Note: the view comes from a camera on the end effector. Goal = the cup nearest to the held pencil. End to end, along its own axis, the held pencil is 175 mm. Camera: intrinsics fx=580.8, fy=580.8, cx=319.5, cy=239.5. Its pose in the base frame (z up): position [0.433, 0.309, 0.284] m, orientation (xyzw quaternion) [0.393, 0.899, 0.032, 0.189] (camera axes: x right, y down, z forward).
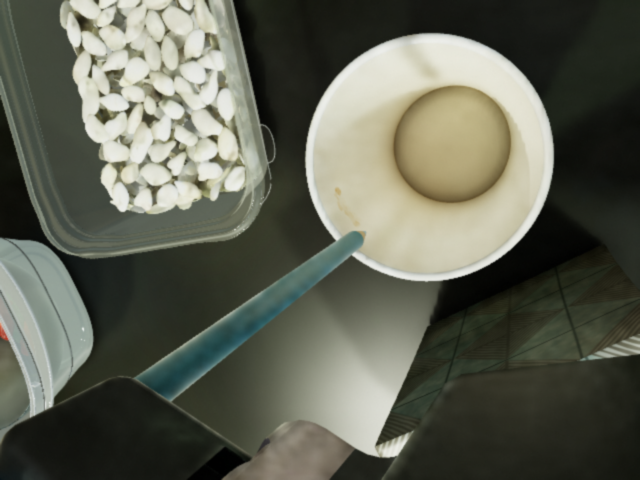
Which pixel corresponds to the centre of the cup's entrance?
[420, 163]
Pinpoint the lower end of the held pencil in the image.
[365, 232]
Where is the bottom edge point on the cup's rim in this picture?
[416, 274]
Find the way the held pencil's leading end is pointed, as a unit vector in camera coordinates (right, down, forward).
[0.34, -0.21, 0.92]
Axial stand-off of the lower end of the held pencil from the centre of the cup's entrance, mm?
Hard to tell from nearly end-on: about 0 to 18 mm. A side view would settle it.
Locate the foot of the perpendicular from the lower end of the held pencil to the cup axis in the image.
[420, 163]
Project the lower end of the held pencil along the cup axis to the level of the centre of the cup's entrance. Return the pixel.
[365, 231]
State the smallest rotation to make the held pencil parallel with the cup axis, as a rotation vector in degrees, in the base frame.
[-1, -1, 0]
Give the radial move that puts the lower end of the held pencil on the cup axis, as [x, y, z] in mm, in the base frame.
[-33.4, -2.2, 0.0]
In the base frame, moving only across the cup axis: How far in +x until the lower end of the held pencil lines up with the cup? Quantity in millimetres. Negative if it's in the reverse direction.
-33.4
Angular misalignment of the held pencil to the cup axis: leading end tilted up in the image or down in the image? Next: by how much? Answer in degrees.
0°
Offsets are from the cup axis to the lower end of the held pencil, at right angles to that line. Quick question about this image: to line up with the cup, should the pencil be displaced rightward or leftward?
It should be displaced rightward.
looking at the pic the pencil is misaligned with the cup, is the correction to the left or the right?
to the right
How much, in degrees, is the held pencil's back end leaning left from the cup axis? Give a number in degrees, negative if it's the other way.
1
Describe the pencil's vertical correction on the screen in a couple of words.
Move it up
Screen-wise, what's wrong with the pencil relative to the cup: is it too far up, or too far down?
It's too far down on the screen.
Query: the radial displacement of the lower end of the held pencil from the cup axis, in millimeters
33.4 mm
